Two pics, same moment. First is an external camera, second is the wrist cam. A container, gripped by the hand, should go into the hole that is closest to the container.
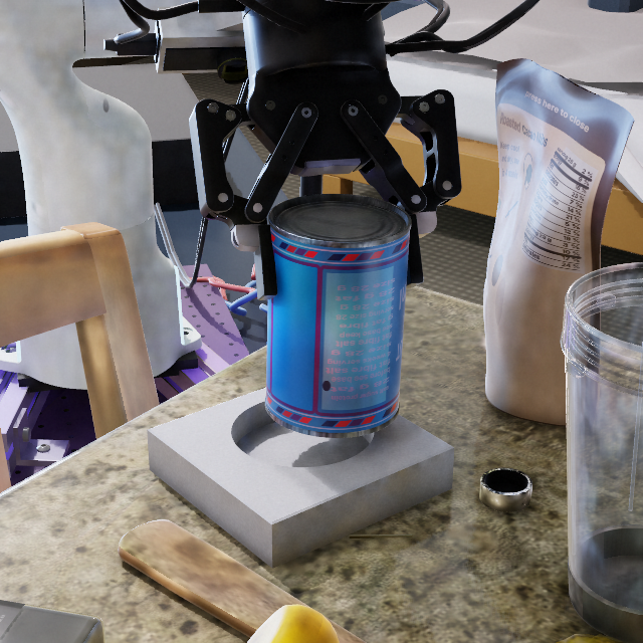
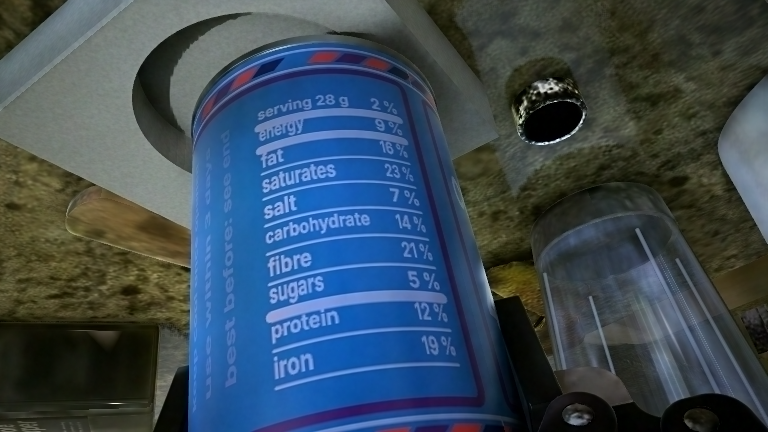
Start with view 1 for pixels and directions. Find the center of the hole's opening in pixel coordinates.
[302, 429]
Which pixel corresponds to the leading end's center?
[332, 405]
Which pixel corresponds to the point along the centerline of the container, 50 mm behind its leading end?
[335, 323]
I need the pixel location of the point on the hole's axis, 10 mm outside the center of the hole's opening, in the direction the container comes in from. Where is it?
[302, 414]
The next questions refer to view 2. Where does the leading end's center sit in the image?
[318, 132]
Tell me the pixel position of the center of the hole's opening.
[264, 114]
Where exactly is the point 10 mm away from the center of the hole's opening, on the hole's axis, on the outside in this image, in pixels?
[265, 138]
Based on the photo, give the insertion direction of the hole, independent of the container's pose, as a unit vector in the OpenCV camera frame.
[-0.13, -0.83, 0.54]
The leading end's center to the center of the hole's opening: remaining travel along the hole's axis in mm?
12.9 mm
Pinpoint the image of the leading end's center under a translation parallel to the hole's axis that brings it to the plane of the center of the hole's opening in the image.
[315, 102]
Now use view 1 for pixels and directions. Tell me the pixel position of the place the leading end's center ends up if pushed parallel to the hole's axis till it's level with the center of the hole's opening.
[332, 425]
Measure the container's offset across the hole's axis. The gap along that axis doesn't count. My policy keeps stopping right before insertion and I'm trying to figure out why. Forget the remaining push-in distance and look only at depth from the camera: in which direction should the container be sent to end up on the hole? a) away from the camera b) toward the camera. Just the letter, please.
b
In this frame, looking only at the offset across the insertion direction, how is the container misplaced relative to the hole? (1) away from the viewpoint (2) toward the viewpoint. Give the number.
1
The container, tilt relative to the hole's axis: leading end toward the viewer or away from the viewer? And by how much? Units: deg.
toward, 1.2 degrees
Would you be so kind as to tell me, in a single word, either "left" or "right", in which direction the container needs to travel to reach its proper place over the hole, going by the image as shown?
left
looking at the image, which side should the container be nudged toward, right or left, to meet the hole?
left
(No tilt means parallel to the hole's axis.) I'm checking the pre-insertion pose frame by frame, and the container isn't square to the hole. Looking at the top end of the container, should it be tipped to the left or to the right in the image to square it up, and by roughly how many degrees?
To the left, about 1.9°
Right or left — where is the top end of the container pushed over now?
It is pushed over to the right.
